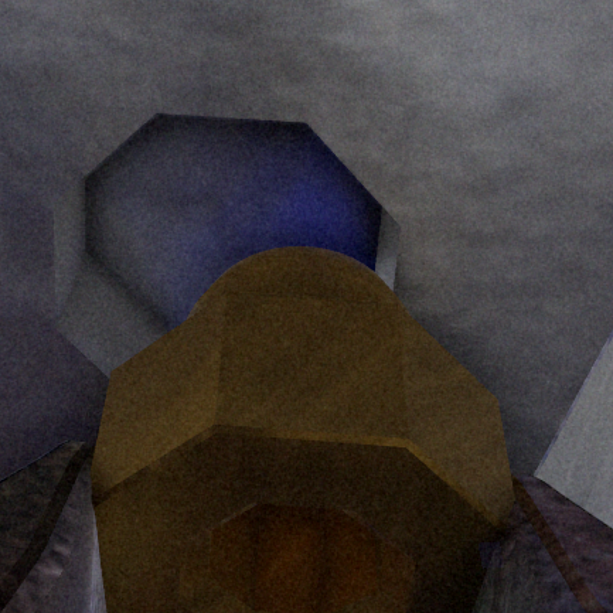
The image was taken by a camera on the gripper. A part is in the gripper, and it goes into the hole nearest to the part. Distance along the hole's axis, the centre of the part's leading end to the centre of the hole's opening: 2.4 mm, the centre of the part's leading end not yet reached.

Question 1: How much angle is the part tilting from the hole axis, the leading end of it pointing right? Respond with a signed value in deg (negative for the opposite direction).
0

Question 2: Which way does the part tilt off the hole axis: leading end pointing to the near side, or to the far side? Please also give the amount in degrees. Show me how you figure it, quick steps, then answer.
If it were straight, the part would be seen about 29° from end-on
It's seen about 40° from end-on
Its tail end leans 40 - 29 = 11° to the far side, so its leading end points to the near side
So: near side, 11 degrees

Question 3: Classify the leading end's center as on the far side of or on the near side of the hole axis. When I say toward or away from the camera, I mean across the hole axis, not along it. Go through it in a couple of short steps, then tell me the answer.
Leading end at [300, 323], hole at [222, 279]
Gap along the axis ≈ 2.4 mm
Pushed straight in, it lands at [300, 306]
Its miss has a component of 22.4 px to the far side
Scale that way ≈ 12.44 px/mm
Offset = 22.4 / 12.44 = 1.8 mm
So: far side
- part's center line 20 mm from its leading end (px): [294, 554]
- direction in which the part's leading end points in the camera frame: [0.08, -0.60, 0.79]
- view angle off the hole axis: 27 degrees
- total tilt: 11 degrees
